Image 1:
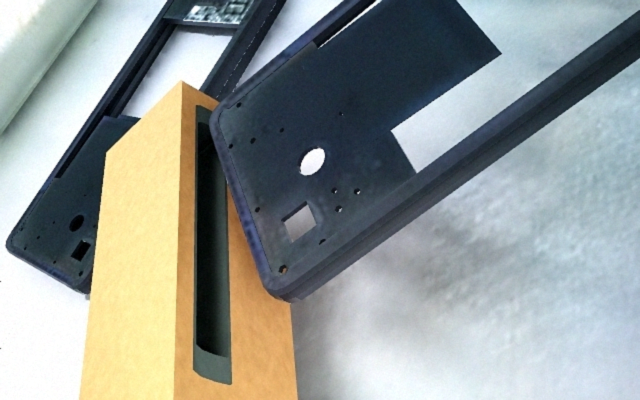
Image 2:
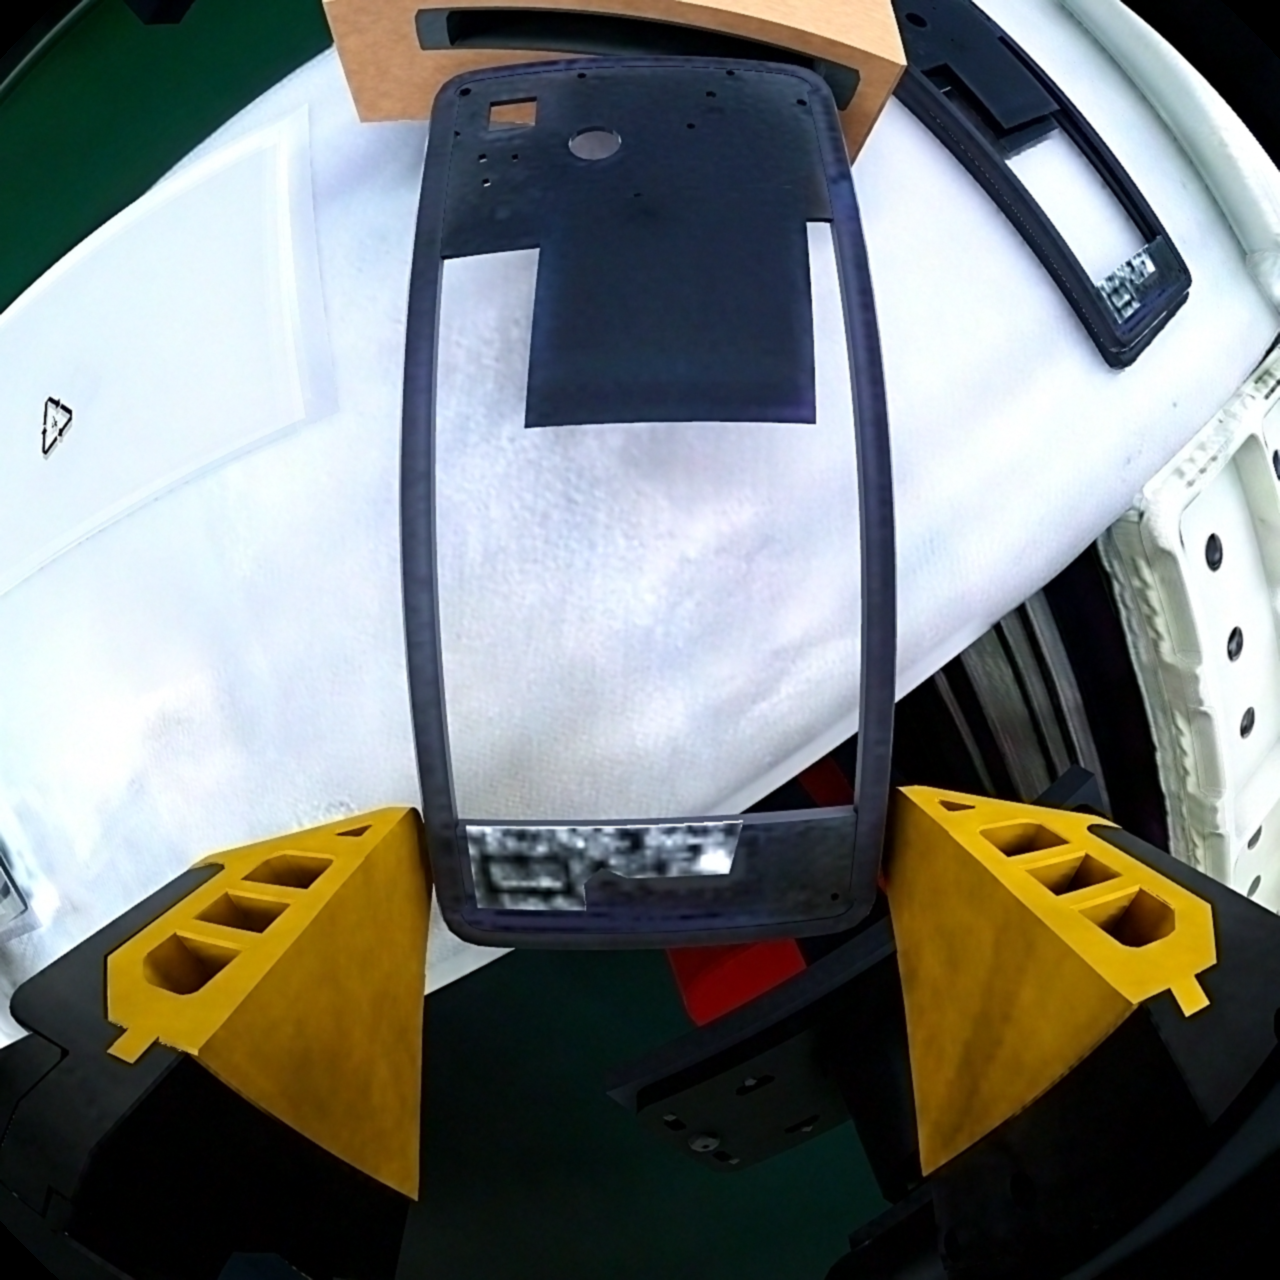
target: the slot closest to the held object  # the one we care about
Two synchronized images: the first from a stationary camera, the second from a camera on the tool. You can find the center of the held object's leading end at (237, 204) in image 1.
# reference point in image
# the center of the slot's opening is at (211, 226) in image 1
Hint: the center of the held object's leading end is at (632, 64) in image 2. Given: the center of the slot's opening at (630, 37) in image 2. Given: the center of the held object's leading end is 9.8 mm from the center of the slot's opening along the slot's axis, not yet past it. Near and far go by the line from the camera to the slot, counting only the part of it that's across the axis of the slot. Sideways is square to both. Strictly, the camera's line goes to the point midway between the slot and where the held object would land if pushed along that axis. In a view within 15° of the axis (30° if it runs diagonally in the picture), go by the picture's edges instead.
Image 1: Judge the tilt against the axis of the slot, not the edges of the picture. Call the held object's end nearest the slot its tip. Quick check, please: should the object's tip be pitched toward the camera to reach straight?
No
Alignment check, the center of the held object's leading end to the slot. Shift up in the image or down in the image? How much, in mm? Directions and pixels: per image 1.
down, 0.4 mm
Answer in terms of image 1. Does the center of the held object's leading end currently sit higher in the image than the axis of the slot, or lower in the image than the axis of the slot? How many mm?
higher, 0.4 mm
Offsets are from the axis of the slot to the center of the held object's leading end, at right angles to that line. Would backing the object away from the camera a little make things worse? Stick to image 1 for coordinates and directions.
Yes
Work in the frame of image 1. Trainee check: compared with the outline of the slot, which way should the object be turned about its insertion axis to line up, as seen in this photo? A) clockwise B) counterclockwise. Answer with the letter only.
A
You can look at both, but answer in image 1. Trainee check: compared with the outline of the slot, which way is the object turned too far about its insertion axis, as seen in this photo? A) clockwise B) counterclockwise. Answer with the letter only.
B
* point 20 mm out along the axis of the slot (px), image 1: (258, 190)
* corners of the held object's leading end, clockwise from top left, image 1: (203, 120), (218, 132), (279, 306), (262, 296)
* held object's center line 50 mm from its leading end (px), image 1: (382, 91)
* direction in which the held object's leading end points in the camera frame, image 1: [-0.78, 0.58, 0.24]
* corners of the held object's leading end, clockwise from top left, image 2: (450, 70), (814, 64), (806, 86), (458, 92)
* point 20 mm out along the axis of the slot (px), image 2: (609, 80)
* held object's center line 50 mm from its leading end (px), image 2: (640, 262)
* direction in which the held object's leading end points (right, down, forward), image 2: [-0.03, -0.99, -0.11]
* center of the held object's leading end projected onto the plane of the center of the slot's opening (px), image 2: (642, 45)
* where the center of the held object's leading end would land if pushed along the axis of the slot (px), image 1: (215, 221)
